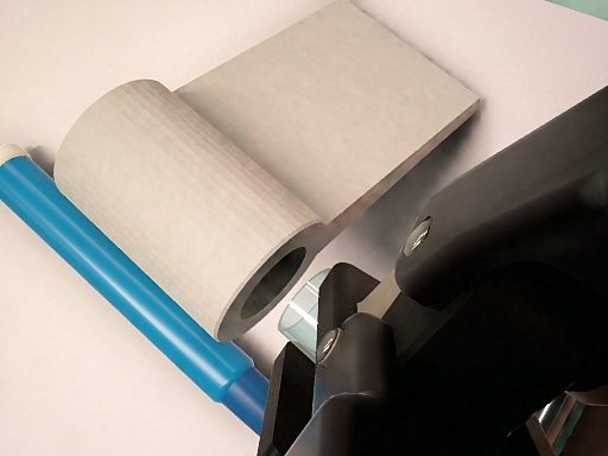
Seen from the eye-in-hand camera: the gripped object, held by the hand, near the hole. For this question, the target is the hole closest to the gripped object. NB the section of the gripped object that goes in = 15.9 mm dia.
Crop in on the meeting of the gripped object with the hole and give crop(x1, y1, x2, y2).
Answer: crop(230, 200, 390, 360)
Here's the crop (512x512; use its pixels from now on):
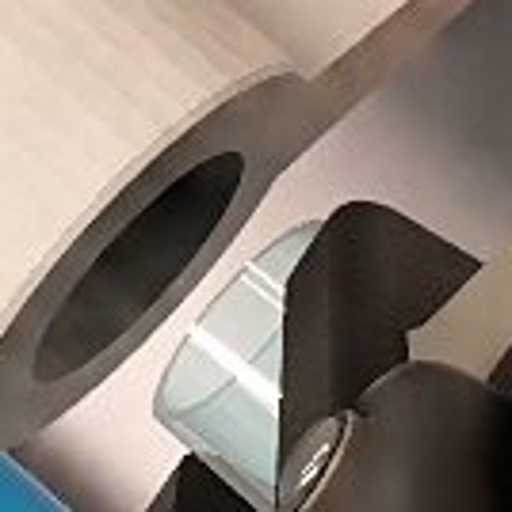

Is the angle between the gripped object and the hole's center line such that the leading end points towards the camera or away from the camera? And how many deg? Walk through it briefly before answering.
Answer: If it were straight, the gripped object would be seen about 79° from end-on
It's seen about 74° from end-on
Its back end leans 79 - 74 = 5° towards the camera, so its leading end points away from the camera
So: away, 5°

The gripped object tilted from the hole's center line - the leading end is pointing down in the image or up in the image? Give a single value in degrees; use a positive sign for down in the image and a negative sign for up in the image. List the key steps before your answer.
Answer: Leading end at (243, 322)
10 mm back along its center line: (369, 429)
If it were straight, that would be at (369, 433)
The difference has a component of 3.0 px up in the image
At about 17.16 px/mm, that's 3.0 / 17.16 = 0.2 mm
Its back end leans asin(0.2 / 10) = 1° that way, so its leading end points down in the image
So: +1

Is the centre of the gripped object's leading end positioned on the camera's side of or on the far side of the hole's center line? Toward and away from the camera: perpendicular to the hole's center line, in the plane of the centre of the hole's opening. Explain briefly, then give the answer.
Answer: Leading end at (243, 322), hole at (140, 267)
Gap along the axis ≈ 4.2 mm
Pushed straight in, it lands at (191, 276)
Its miss has a component of 44.0 px away from the camera
Scale that way ≈ 4.01 px/mm
Offset = 44.0 / 4.01 = 11.0 mm
So: far side

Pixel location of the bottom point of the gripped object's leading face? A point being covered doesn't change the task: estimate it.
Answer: (157, 421)

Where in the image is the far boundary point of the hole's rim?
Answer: (166, 290)

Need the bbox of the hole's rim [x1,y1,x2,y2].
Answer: [31, 152, 242, 382]

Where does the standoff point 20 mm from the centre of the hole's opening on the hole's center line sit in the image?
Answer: (412, 510)

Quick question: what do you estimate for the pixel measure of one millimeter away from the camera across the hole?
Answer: 4.3

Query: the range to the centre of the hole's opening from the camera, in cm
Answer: 12.8 cm
